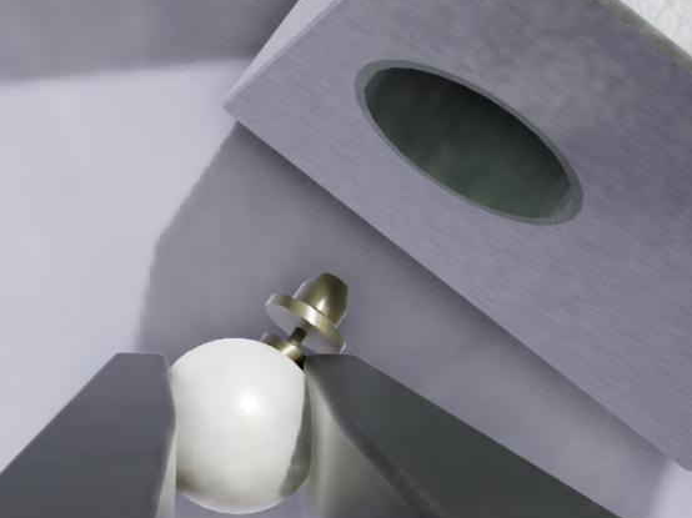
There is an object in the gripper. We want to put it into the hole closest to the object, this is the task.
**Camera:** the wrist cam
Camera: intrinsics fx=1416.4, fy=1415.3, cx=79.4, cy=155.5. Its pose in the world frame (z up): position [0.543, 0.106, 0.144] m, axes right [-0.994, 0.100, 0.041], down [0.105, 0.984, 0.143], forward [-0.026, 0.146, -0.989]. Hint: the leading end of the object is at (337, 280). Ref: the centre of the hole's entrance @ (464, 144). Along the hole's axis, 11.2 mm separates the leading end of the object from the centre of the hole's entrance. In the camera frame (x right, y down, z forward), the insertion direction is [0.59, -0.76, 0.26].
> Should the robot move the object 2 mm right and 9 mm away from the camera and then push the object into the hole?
No. That move goes the wrong way. Shift the object 2 mm right and 9 mm towards the camera. Then guide it straight in.
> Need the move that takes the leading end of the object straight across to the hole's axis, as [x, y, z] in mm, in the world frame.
[-1.5, -3.2, 9.0]
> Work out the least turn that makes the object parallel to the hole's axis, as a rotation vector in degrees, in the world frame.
[0, 0, 0]
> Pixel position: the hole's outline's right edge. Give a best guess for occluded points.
(565, 210)
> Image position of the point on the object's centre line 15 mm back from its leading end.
(228, 435)
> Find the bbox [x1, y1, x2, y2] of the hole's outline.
[365, 68, 571, 217]
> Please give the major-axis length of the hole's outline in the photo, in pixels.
236
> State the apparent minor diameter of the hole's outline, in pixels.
97
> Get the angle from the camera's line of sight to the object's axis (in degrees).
72
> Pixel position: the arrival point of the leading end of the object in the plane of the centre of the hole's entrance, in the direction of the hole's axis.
(413, 170)
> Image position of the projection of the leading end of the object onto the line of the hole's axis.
(382, 263)
